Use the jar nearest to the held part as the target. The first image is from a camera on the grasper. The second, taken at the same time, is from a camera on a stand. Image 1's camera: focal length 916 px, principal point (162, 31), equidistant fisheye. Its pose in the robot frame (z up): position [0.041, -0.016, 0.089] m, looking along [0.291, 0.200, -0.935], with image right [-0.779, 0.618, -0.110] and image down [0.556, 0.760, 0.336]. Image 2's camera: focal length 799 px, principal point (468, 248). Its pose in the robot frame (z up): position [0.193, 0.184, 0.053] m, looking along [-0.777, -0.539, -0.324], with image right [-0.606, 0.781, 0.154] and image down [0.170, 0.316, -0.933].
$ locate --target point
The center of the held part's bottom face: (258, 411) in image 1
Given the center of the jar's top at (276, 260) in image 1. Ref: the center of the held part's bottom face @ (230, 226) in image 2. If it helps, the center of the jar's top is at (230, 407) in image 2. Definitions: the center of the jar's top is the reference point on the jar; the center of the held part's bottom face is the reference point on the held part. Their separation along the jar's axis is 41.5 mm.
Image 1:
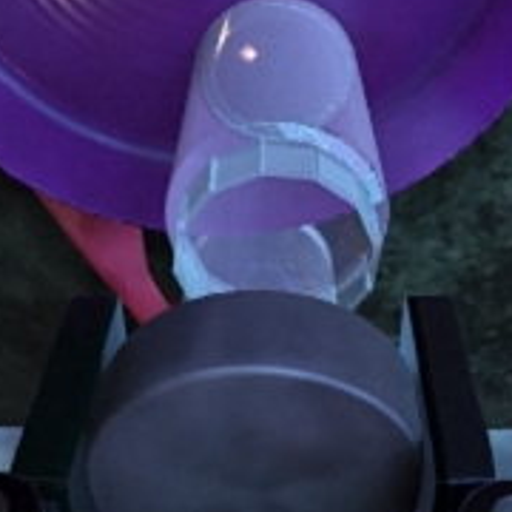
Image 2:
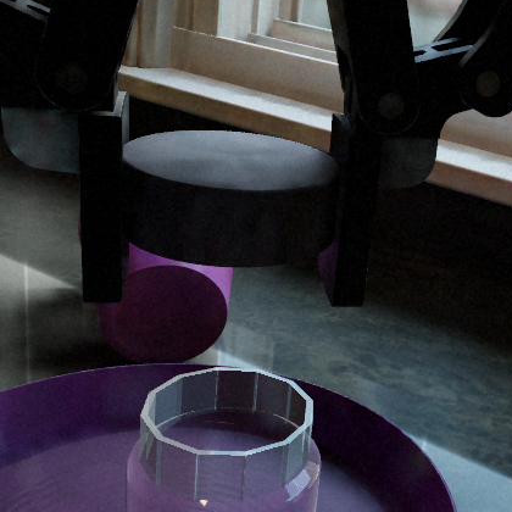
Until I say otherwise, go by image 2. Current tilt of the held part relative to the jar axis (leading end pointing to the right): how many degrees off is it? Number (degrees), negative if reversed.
1
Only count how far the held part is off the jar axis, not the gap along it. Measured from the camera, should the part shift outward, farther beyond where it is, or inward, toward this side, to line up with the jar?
Inward
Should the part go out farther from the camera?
No
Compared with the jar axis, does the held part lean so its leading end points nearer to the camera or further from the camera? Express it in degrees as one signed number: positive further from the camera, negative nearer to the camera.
1
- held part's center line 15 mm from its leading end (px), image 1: (253, 493)
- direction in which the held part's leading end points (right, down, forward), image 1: [0.12, -0.36, 0.93]
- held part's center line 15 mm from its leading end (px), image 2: (234, 157)
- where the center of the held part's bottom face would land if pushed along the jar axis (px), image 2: (219, 401)
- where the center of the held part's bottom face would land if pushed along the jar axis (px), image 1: (263, 247)
